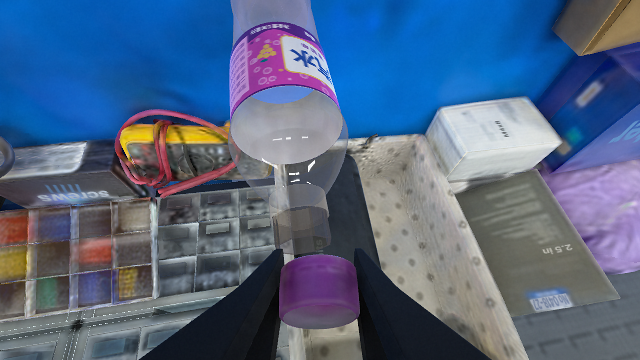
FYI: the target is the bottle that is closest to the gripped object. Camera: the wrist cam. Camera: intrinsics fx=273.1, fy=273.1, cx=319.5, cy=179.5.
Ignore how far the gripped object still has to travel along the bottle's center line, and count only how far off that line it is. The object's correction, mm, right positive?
-4.3 mm
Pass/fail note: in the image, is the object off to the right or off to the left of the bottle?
Off to the right
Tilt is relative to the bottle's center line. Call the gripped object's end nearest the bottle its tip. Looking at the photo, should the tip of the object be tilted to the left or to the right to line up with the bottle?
To the left.
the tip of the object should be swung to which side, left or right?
left
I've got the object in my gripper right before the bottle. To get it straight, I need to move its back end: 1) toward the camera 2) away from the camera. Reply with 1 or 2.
2
